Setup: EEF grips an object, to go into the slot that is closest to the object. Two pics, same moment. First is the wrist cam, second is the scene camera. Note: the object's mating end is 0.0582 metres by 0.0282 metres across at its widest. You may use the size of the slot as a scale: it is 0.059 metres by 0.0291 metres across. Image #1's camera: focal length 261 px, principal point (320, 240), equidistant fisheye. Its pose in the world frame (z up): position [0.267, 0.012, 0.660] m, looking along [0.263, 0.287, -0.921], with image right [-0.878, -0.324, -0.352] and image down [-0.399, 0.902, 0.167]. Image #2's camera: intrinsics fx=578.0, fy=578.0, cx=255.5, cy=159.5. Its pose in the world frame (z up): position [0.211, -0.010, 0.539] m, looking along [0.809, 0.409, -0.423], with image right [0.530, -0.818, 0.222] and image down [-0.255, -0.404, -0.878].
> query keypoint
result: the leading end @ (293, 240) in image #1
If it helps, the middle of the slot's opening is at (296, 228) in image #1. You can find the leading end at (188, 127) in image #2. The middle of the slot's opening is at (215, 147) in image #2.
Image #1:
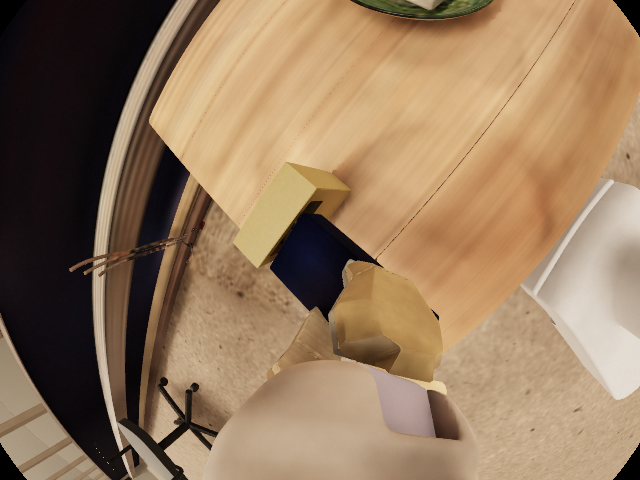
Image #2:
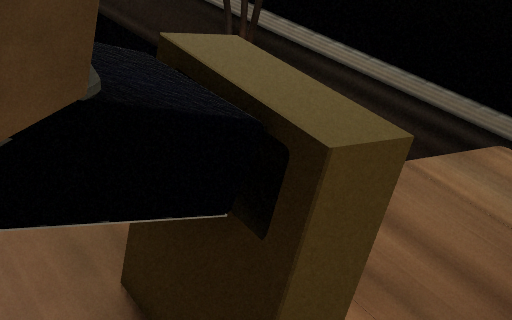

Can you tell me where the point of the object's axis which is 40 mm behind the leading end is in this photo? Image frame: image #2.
(68, 115)
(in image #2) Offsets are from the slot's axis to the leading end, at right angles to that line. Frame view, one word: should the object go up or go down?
down
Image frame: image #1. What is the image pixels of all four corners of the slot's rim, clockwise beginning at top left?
(310, 201), (323, 200), (285, 249), (269, 256)
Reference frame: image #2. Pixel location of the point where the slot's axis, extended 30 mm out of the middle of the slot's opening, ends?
(123, 158)
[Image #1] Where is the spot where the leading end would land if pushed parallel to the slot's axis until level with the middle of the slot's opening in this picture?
(289, 236)
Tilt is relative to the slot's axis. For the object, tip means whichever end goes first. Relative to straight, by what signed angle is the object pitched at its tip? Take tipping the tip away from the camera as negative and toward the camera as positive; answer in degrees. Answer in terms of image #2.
-10°
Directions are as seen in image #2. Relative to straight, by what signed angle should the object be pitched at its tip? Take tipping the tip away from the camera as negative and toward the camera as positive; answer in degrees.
+10°
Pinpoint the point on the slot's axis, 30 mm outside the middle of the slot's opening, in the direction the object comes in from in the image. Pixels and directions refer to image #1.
(322, 252)
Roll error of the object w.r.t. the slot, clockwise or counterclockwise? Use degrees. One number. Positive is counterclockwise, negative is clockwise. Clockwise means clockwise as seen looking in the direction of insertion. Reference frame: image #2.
1
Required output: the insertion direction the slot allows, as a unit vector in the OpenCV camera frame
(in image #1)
[-0.72, -0.67, 0.15]
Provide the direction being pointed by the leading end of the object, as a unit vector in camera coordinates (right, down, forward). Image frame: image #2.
[0.65, 0.03, 0.76]
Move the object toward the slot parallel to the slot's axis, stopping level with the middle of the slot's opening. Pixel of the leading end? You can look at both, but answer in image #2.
(202, 126)
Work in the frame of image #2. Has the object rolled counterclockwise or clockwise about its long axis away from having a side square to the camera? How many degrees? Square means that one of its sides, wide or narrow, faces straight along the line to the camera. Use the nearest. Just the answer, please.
Clockwise, 20°
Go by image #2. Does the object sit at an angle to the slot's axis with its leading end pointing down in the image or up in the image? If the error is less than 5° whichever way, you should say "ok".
Down
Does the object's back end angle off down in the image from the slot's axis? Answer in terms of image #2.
No
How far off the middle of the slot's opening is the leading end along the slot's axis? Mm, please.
5.3 mm
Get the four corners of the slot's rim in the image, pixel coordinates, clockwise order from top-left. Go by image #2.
(173, 65), (291, 149), (264, 243), (159, 146)
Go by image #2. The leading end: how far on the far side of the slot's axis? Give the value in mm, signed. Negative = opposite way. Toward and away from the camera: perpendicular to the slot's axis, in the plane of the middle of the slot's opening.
5.6
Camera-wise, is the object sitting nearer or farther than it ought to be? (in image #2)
farther
